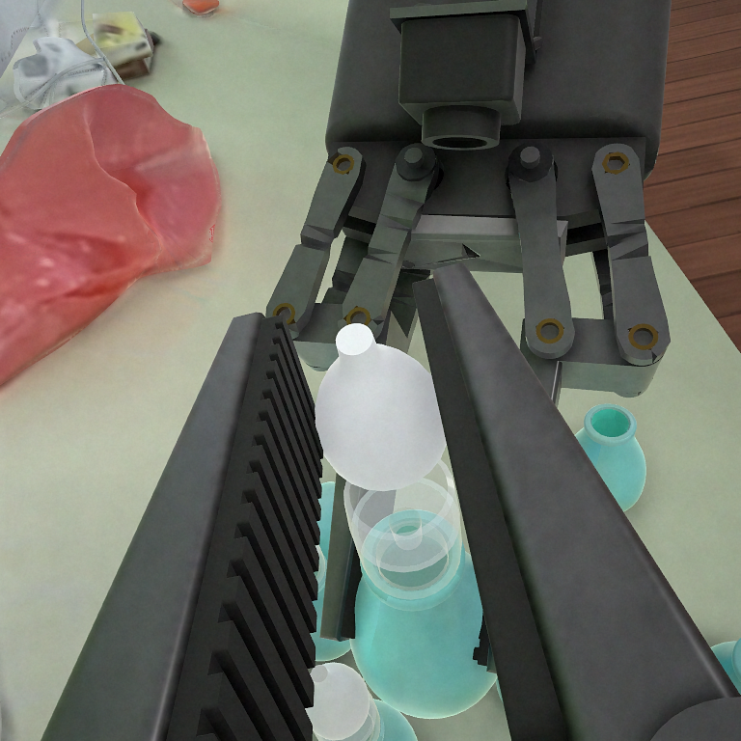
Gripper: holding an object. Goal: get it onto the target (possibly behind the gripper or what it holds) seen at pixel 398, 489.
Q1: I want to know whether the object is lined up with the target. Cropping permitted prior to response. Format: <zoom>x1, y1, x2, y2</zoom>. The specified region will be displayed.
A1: <zoom>200, 220, 640, 660</zoom>
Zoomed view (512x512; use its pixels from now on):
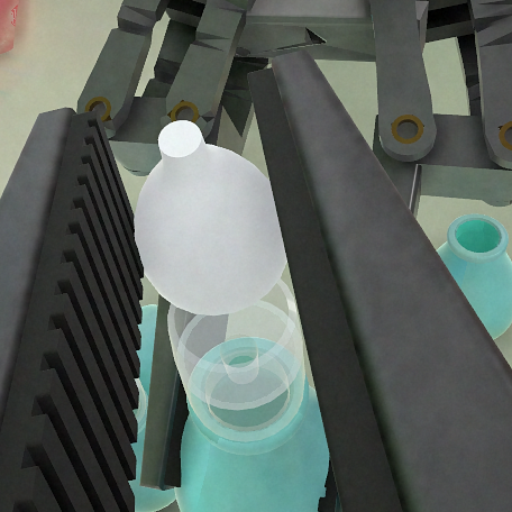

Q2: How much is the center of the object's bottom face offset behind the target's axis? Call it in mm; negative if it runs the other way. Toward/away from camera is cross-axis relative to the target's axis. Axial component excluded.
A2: -0.4

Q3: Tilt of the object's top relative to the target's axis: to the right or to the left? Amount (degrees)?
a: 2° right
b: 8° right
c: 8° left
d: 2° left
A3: d

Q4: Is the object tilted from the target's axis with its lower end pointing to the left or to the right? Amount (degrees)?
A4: right, 2°

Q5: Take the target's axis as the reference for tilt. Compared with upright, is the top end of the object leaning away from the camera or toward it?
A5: toward

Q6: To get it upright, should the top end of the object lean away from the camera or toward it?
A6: away

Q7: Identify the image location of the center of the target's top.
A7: [230, 313]

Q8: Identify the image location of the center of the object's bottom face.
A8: [215, 245]

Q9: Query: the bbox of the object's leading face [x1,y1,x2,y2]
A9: [142, 180, 291, 317]

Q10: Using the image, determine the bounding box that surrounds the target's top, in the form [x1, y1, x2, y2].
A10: [166, 260, 296, 372]

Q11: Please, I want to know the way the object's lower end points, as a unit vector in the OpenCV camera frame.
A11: [0.16, 0.50, 0.85]

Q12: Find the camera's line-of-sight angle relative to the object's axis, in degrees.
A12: 27°

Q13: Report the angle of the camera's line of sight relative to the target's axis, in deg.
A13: 33°

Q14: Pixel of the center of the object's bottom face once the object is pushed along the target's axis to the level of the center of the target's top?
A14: [231, 315]
